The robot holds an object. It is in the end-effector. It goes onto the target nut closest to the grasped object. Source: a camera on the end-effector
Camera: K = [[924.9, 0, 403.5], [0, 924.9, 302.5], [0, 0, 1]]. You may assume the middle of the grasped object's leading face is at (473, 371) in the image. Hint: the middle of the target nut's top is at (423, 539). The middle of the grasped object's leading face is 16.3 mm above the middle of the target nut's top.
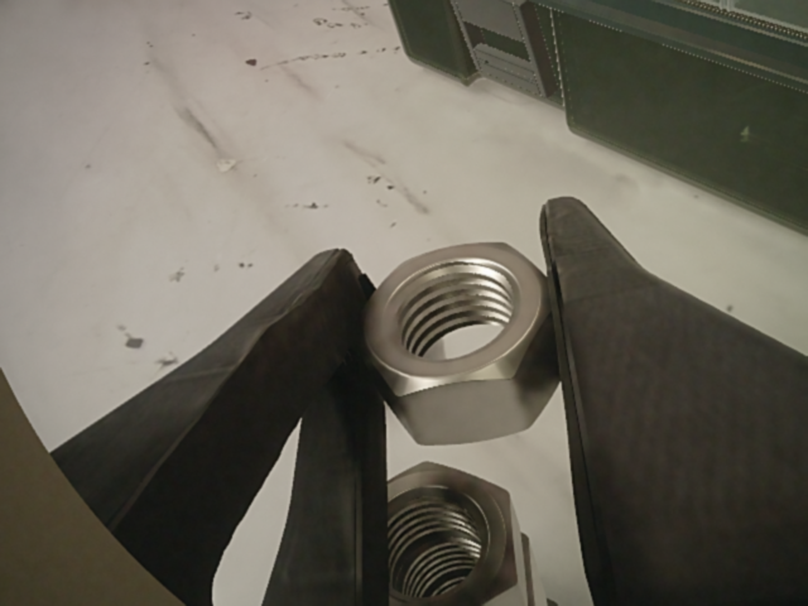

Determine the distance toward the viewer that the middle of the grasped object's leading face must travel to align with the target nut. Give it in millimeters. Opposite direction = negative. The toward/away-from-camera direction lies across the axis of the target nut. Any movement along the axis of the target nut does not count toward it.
10.5
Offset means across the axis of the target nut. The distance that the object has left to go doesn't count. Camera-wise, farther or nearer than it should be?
Farther
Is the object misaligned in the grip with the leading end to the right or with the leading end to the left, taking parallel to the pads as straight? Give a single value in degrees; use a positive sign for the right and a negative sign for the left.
-1
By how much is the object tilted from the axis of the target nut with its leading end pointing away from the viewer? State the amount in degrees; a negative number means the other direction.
-4
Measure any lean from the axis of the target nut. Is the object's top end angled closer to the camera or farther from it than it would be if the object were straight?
It's angled farther from the camera.
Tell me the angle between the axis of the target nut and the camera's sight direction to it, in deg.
31 degrees
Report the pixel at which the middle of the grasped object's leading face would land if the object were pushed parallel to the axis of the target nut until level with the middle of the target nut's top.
(495, 440)
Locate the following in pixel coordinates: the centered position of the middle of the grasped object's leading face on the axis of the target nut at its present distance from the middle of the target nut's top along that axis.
(392, 476)
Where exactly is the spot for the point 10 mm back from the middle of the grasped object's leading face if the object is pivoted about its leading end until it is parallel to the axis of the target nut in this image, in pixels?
(457, 322)
